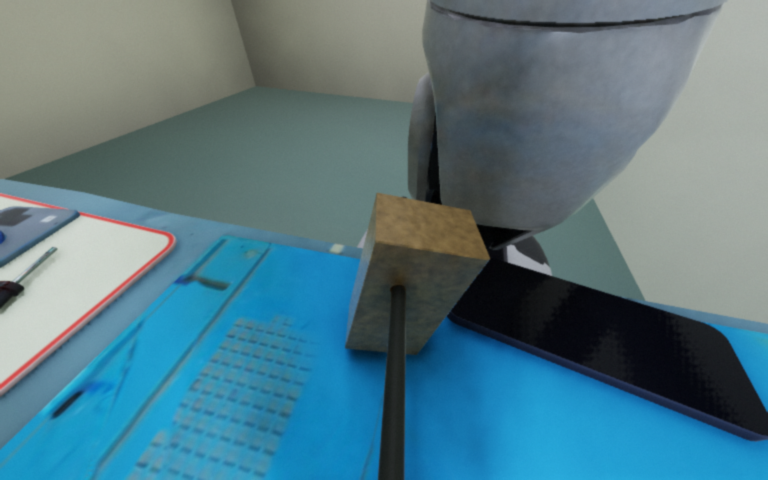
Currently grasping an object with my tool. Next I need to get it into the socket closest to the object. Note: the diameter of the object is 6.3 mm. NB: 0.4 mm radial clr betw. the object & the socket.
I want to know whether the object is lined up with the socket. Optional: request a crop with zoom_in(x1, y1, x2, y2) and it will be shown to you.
zoom_in(340, 260, 460, 380)
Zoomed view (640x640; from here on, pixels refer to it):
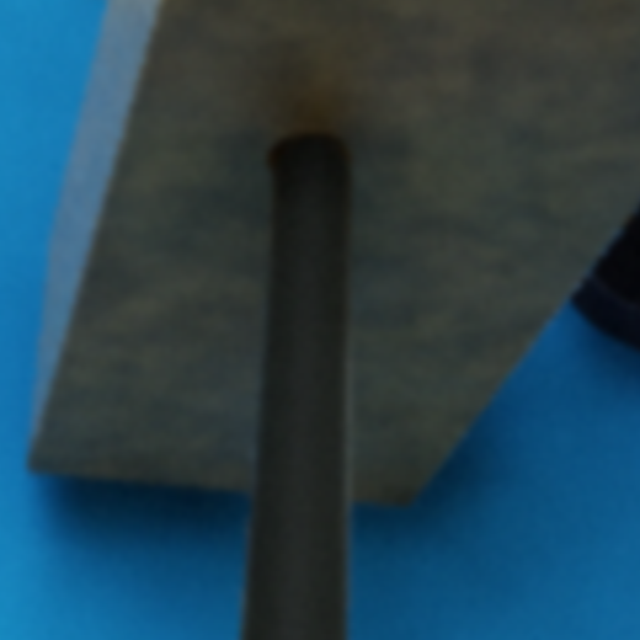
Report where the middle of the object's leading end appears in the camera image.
(313, 148)
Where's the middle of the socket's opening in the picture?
(308, 159)
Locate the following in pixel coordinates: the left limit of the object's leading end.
(282, 148)
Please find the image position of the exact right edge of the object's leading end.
(344, 148)
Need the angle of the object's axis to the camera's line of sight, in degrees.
44
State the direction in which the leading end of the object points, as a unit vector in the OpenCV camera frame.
[0.08, -0.55, 0.83]
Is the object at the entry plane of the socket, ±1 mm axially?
Yes
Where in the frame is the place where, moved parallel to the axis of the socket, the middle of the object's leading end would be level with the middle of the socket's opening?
(313, 143)
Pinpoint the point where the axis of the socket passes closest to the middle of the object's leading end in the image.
(308, 164)
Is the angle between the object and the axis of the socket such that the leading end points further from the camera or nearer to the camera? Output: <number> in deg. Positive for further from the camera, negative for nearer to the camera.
10
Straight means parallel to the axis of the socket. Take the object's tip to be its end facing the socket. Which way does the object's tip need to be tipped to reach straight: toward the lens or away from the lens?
Toward the lens, by 10°.
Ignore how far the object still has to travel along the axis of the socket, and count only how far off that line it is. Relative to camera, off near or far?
Near
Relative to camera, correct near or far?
Far
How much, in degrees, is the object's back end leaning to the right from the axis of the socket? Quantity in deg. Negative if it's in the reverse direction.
-4
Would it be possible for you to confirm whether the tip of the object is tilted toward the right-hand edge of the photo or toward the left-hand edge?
It is tilted toward the right-hand edge.
